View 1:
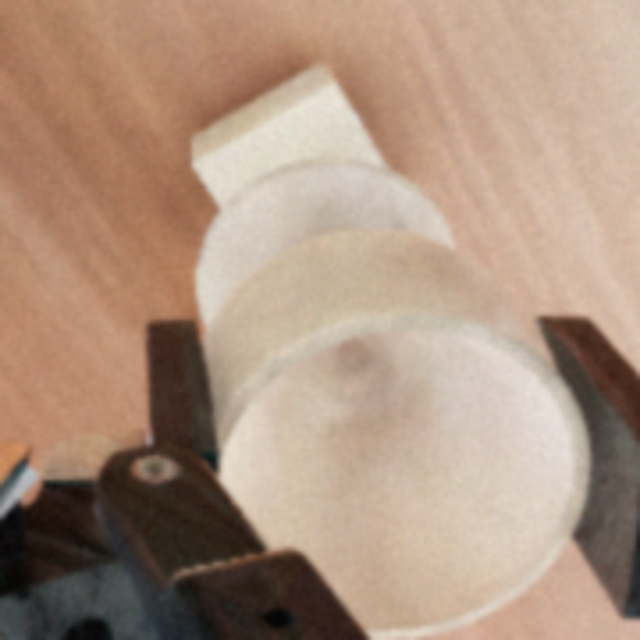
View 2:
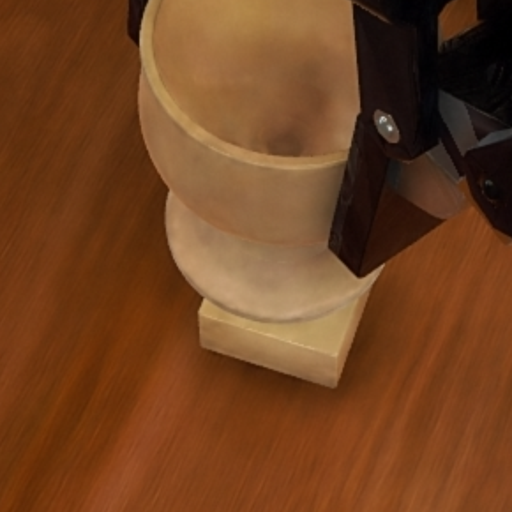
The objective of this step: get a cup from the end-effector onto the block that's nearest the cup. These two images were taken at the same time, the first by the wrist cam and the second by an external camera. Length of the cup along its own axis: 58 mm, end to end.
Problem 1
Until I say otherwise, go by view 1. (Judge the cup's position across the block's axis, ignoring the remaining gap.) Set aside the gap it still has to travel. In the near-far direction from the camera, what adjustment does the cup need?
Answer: Move it nearer the camera.
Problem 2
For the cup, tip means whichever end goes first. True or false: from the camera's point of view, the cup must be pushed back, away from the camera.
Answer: False
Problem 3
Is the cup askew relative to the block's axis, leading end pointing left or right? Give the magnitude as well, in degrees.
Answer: Left, 1°
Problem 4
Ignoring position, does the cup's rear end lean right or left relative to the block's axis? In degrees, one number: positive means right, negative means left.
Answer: 1
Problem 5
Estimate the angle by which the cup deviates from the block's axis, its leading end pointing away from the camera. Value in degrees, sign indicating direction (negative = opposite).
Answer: 0
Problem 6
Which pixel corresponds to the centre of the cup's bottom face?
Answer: [324, 273]
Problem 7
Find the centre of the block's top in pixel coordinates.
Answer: [301, 189]
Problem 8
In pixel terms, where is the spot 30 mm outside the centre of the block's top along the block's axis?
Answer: [321, 262]
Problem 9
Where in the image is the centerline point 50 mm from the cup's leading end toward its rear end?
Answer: [384, 452]
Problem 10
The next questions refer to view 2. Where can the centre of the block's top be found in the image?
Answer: [291, 272]
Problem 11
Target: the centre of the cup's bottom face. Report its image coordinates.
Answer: [279, 225]
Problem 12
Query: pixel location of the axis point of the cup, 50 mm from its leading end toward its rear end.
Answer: [291, 66]
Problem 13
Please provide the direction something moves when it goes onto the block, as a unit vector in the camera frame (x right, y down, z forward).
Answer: [-0.03, 0.51, 0.86]
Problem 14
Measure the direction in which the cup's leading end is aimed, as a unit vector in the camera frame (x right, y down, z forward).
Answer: [-0.05, 0.49, 0.87]
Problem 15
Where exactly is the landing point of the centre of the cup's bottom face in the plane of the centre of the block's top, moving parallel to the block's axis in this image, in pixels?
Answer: [277, 289]
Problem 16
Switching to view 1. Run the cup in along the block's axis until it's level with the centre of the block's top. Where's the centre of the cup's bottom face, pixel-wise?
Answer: [307, 212]
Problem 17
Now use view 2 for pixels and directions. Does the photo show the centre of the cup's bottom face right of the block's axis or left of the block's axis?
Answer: Left
